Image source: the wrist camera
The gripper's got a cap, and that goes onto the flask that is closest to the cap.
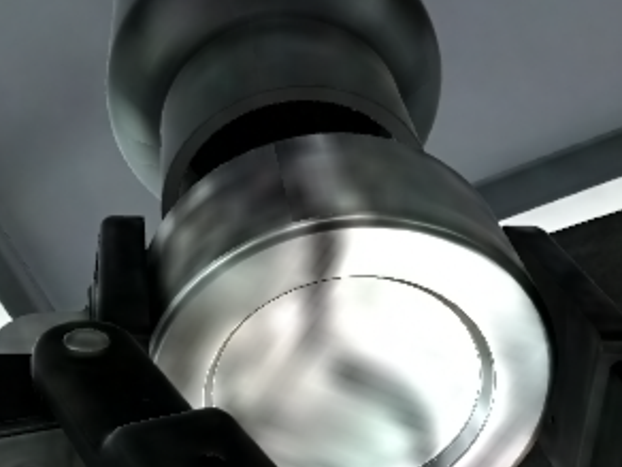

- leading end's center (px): (321, 297)
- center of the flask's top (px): (296, 207)
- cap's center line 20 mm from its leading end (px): (344, 382)
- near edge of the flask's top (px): (270, 87)
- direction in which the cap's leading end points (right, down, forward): [-0.02, -0.44, 0.90]
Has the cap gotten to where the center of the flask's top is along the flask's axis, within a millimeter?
no
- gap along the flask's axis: 30 mm
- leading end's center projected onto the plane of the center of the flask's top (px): (299, 194)
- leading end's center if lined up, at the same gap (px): (319, 312)
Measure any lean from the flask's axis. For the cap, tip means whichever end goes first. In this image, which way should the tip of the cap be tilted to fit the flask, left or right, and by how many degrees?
Right, 2 degrees
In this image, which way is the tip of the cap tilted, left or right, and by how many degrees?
Left, 2 degrees
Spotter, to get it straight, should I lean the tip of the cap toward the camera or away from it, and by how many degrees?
Toward the camera, 2°
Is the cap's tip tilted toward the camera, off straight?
No.
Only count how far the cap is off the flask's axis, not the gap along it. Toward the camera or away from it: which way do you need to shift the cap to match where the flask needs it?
Away
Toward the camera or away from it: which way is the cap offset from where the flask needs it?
Toward
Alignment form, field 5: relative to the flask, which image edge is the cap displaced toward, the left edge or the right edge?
Right edge
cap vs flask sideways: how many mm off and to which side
1 mm, right
